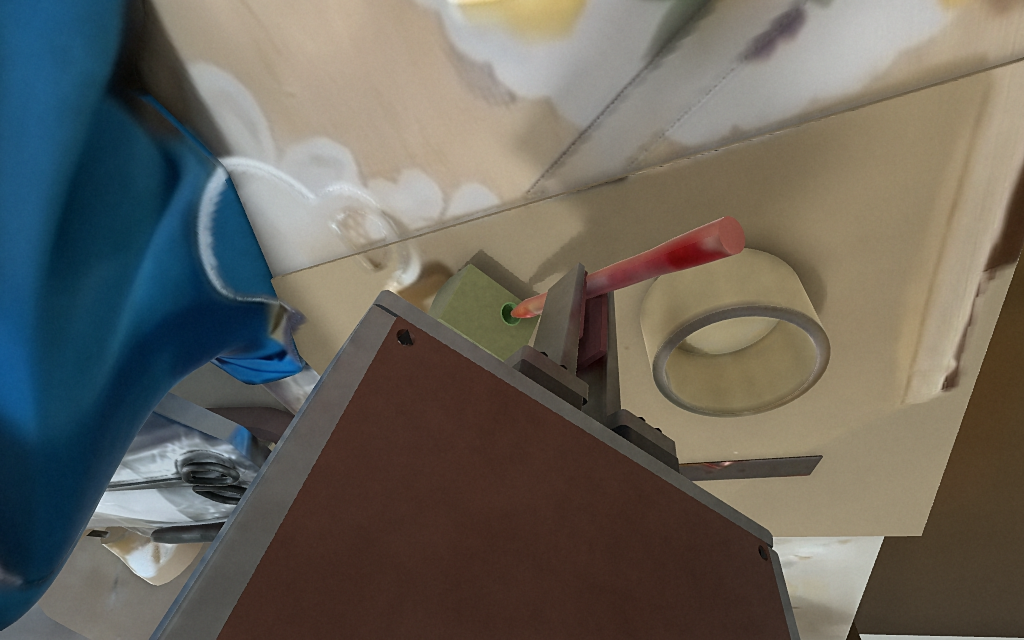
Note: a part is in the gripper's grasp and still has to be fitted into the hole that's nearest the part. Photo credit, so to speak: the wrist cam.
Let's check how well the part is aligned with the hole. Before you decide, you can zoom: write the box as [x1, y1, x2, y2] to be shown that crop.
[480, 240, 580, 340]
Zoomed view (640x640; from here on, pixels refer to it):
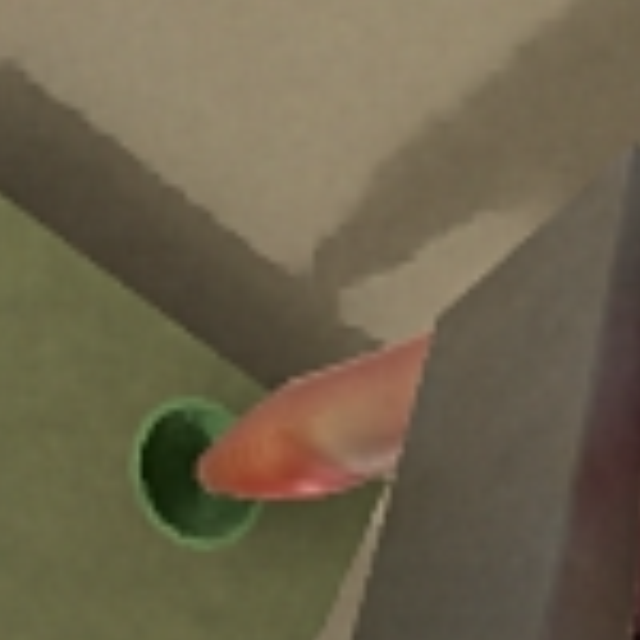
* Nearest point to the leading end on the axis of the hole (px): (221,463)
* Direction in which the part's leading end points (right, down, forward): [-0.44, 0.15, 0.89]
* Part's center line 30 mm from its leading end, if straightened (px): (393,397)
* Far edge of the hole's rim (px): (251,450)
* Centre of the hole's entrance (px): (198,472)
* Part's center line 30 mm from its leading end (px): (371,415)
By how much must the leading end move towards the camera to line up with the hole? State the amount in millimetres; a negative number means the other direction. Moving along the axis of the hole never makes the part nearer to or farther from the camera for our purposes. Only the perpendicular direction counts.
-0.9
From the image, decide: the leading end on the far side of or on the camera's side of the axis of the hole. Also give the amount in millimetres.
Camera's side, 0.9 mm
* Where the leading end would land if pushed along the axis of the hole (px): (194,481)
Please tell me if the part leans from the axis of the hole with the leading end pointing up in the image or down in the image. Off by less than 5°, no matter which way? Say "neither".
neither
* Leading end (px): (216,471)
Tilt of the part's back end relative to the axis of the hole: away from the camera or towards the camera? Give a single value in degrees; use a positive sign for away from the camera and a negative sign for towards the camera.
-5
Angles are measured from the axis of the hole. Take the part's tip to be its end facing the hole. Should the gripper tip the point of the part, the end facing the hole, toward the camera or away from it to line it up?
Toward the camera
